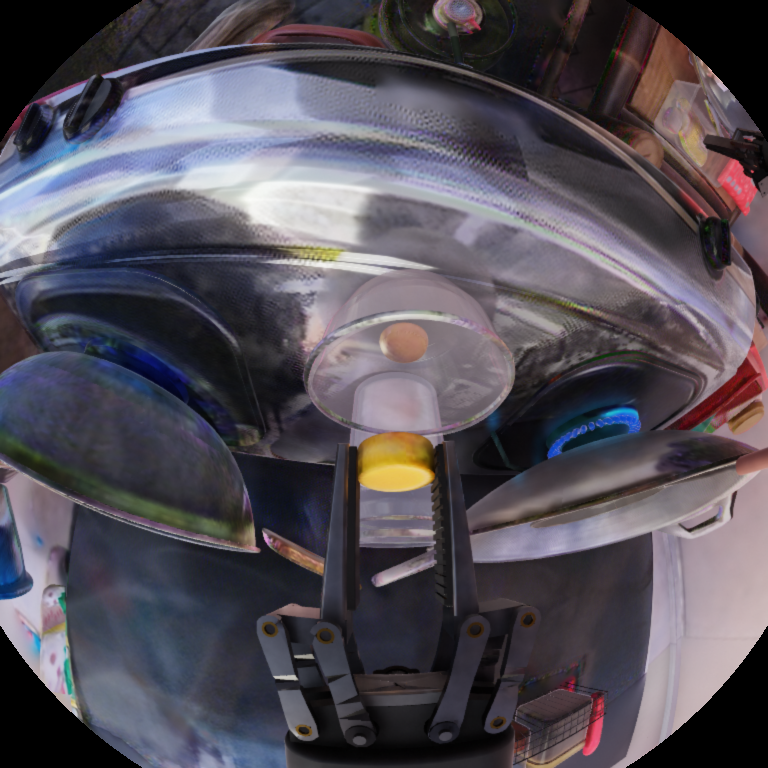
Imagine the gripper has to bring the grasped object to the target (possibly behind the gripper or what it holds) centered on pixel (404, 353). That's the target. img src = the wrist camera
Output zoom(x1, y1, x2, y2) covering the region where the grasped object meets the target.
zoom(330, 320, 520, 510)
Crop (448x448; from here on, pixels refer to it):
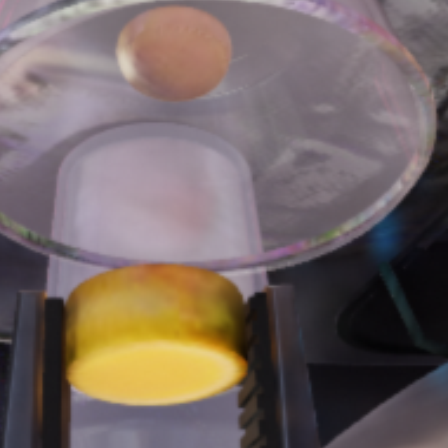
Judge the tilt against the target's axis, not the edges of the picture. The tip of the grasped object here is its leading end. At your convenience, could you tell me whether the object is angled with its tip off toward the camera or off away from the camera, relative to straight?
Away
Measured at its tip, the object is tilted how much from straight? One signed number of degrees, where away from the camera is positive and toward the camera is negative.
+5.1°
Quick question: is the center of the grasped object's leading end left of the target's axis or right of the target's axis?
left
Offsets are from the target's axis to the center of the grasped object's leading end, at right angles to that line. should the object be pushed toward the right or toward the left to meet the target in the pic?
toward the right
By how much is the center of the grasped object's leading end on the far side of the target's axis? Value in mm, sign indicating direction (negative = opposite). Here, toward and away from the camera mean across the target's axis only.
7
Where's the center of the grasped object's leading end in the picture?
(154, 304)
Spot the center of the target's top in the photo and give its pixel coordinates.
(176, 78)
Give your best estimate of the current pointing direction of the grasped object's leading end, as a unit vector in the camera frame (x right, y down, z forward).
[0.01, -0.77, 0.63]
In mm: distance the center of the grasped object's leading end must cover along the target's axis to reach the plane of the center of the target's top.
46 mm
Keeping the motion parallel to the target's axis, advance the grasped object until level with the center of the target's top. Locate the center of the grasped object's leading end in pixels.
(153, 100)
